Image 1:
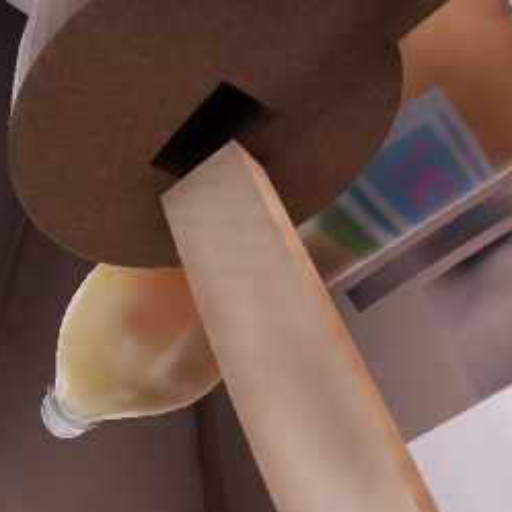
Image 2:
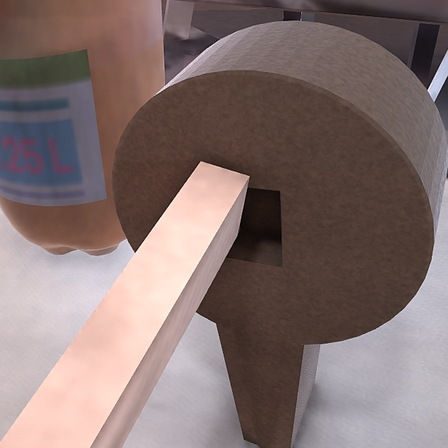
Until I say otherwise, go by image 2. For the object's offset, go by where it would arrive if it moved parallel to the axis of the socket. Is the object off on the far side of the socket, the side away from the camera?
No
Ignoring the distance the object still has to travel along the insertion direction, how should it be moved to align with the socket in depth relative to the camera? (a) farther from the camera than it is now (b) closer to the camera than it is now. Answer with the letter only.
a
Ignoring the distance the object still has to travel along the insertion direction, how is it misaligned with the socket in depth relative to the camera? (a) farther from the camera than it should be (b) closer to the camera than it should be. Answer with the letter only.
b
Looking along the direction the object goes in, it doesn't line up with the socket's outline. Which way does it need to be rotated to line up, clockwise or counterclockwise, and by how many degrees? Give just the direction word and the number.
counterclockwise 14
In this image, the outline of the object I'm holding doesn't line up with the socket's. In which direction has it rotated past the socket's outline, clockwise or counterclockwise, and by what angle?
Clockwise, 14°.
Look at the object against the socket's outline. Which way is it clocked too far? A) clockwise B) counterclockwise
A
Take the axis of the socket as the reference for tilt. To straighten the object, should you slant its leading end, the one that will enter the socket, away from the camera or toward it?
away
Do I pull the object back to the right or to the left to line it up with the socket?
right
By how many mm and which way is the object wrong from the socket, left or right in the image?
9.7 mm left
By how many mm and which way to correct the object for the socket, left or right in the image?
9.7 mm right
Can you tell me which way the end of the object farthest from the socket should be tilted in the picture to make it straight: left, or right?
Left
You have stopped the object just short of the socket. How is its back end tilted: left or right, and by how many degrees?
Right, 2°
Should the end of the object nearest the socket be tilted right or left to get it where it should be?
right
